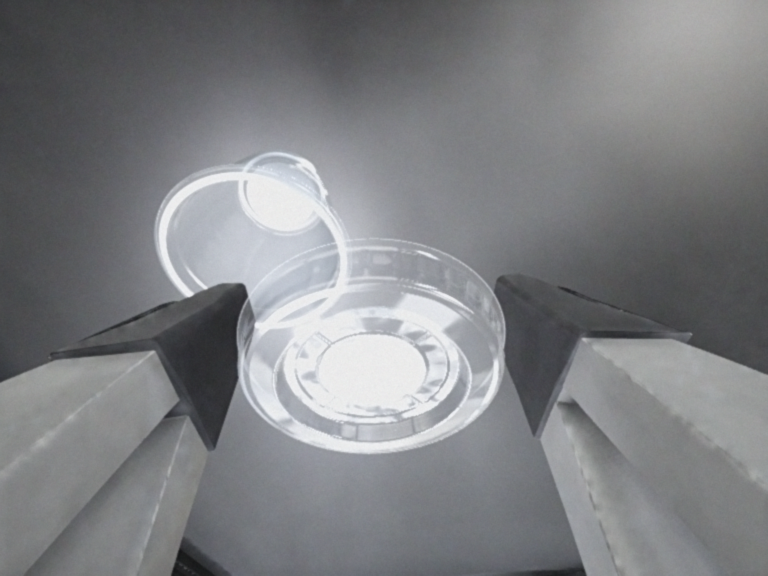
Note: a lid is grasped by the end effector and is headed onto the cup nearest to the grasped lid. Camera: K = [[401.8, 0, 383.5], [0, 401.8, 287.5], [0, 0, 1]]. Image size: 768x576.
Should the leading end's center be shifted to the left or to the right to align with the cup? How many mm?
Left, 25.8 mm

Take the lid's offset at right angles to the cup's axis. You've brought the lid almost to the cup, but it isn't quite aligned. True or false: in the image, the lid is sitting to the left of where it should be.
False
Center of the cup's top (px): (255, 261)
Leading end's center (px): (372, 352)
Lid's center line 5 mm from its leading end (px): (372, 374)
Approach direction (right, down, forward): [-0.03, -0.61, 0.79]
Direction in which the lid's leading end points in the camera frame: [-0.03, -0.61, 0.79]
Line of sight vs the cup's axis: 37 degrees
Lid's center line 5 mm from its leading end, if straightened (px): (372, 373)
